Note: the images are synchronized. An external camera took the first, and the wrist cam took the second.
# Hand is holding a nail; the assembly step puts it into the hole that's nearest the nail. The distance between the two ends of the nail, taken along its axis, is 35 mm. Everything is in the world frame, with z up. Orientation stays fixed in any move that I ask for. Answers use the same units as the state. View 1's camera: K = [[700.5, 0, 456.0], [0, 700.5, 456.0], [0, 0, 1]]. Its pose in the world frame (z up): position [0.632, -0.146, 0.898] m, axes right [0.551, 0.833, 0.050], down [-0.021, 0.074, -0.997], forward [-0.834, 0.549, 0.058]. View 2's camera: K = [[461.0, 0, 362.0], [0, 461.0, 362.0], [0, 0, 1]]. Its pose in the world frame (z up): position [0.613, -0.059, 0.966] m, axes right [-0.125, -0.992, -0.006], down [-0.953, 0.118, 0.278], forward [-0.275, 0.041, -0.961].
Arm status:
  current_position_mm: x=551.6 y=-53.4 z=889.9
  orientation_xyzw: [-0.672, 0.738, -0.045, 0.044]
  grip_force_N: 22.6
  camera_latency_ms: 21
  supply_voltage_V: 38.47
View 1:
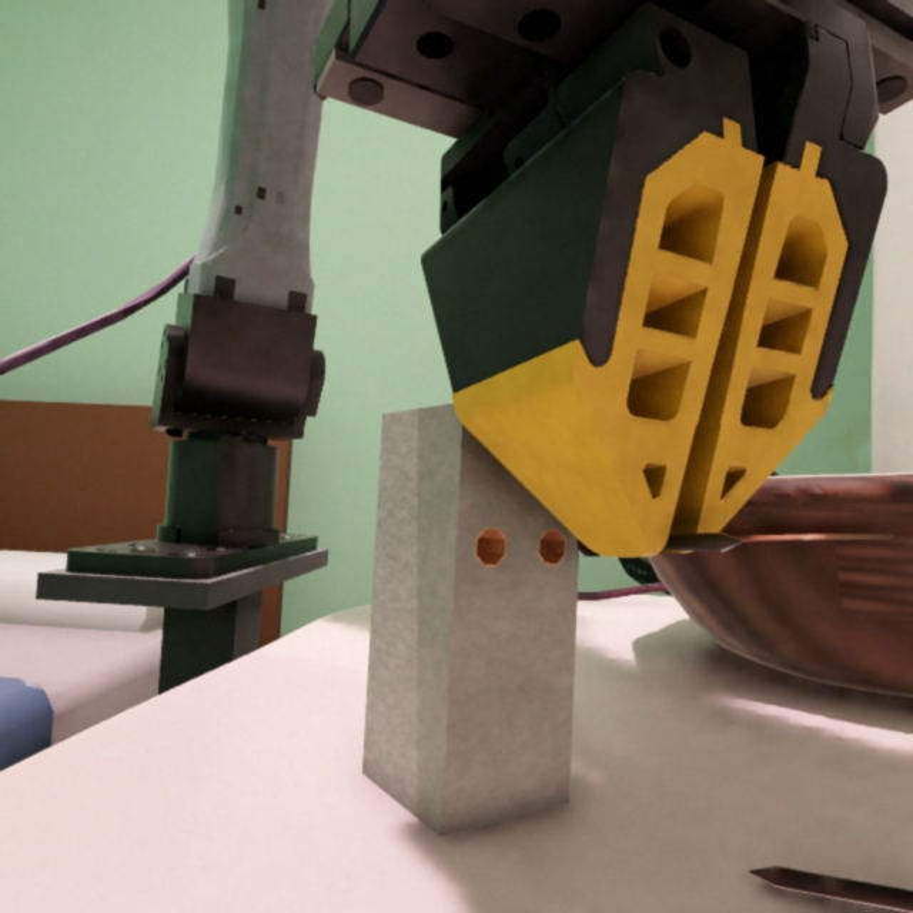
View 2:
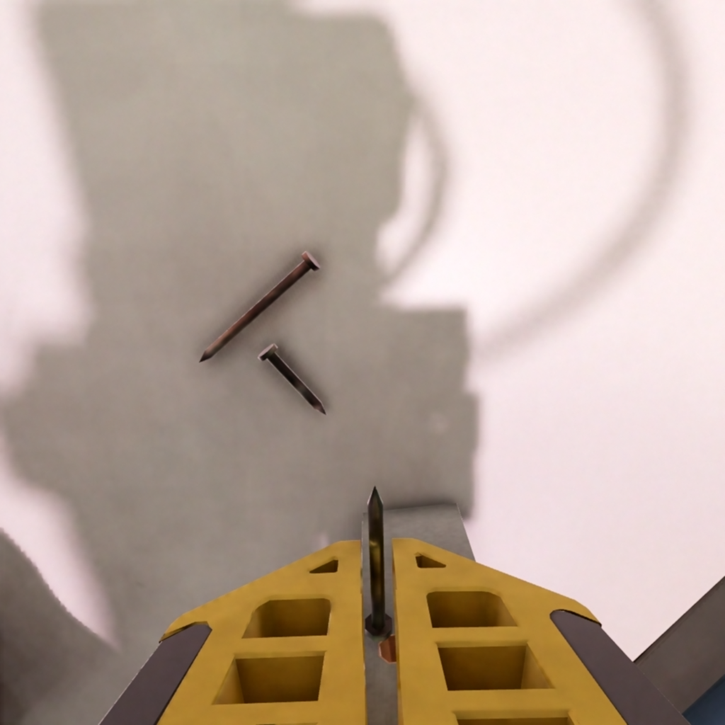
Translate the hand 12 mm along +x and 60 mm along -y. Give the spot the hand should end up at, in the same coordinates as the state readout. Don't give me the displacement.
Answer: x=563.6 y=-113.4 z=889.9

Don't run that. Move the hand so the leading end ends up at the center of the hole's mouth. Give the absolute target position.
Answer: x=544.3 y=-56.0 z=888.2
